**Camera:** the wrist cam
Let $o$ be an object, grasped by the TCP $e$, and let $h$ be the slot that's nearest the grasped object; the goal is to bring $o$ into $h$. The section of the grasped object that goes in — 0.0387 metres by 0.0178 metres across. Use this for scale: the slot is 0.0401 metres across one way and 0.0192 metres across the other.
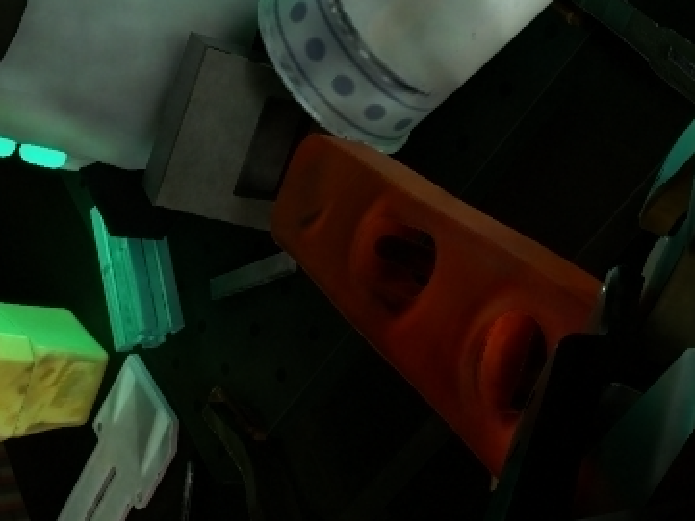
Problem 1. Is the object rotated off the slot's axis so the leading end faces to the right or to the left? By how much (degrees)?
4° left
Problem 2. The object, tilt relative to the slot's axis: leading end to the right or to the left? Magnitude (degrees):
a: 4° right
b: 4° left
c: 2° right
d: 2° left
b
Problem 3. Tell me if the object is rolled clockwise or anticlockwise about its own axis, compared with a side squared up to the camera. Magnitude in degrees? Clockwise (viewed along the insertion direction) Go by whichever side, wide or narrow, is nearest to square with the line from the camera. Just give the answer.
20° anticlockwise
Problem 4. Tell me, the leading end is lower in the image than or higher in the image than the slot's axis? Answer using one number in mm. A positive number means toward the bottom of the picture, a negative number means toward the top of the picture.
-0.1
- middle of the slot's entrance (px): (275, 150)
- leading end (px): (307, 182)
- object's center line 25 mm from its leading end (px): (338, 207)
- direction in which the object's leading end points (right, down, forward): [-0.49, -0.33, 0.80]
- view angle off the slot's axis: 23°
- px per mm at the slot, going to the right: 2.8
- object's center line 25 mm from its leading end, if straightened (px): (333, 208)
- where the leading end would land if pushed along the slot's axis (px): (274, 150)
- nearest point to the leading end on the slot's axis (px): (307, 183)
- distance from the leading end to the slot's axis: 0.1 mm
